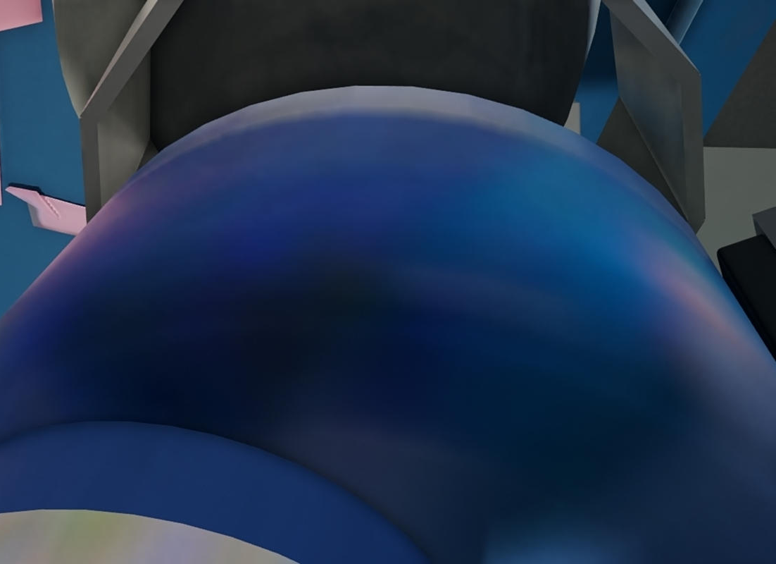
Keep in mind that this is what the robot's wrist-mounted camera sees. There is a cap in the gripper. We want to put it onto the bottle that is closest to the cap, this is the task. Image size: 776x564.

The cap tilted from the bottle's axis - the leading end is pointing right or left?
right
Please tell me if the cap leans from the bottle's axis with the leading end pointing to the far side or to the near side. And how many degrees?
far side, 9 degrees
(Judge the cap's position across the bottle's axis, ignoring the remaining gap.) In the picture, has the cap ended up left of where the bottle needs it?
Yes
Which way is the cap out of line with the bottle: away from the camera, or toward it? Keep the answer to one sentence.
It is out of line away from the camera.
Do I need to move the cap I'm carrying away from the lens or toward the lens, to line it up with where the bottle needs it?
I need to move it toward the lens.
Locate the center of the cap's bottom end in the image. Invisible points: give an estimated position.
(380, 405)
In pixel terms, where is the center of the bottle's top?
(384, 236)
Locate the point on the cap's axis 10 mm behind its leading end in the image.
(370, 490)
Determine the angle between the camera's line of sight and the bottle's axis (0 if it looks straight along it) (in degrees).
39 degrees
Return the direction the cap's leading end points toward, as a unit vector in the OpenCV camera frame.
[0.14, -0.55, 0.82]
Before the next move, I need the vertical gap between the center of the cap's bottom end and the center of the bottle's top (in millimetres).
8.2 mm
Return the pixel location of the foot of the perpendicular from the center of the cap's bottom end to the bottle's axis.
(386, 300)
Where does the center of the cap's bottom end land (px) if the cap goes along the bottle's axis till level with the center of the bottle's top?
(378, 340)
